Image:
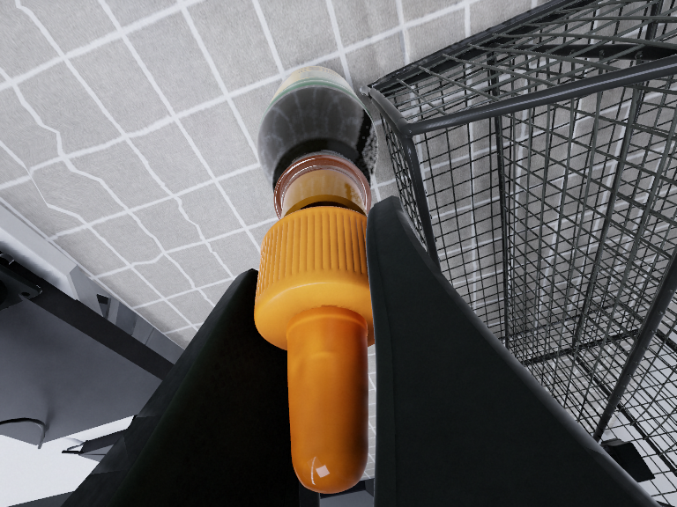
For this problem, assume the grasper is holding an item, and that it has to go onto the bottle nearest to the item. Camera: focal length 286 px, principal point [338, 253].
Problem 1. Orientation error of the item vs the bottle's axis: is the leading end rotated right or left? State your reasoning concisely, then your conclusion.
Leading end at [325, 255]
30 mm back along its center line: [328, 376]
If it were straight, that would be at [332, 365]
The difference has a component of 4.7 px left
At about 5.72 px/mm, that's 4.7 / 5.72 = 0.8 mm
Its rear end leans asin(0.8 / 30) = 2° that way, so its leading end points right
Answer: Right
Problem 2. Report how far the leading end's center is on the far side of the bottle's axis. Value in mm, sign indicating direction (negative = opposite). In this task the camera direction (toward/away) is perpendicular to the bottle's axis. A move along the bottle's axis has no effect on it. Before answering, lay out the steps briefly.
Leading end at [325, 255], bottle at [325, 236]
Gap along the axis ≈ 8.2 mm
Pushed straight on, it lands at [324, 237]
Its miss has a component of 1.2 px farther from the camera
Scale that way ≈ 3.0 px/mm
Offset = 1.2 / 3.0 = 0.4 mm
Answer: 0.4
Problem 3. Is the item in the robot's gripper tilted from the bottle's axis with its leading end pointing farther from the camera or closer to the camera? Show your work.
If it were straight, the item would be seen about 38° from end-on
It's seen about 47° from end-on
Its rear end leans 47 - 38 = 9° farther from the camera, so its leading end points closer to the camera
Answer: Closer
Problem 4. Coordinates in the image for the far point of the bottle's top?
[327, 270]
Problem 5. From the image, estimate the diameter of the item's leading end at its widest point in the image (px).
127 px
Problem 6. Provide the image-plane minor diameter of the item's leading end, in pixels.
88 px
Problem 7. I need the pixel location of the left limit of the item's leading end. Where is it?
[262, 259]
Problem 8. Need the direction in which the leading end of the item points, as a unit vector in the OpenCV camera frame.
[-0.05, -0.72, 0.69]
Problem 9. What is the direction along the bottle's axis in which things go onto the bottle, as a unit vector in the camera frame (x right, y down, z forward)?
[-0.08, -0.61, 0.79]
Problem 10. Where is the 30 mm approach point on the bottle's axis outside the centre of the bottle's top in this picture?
[332, 324]
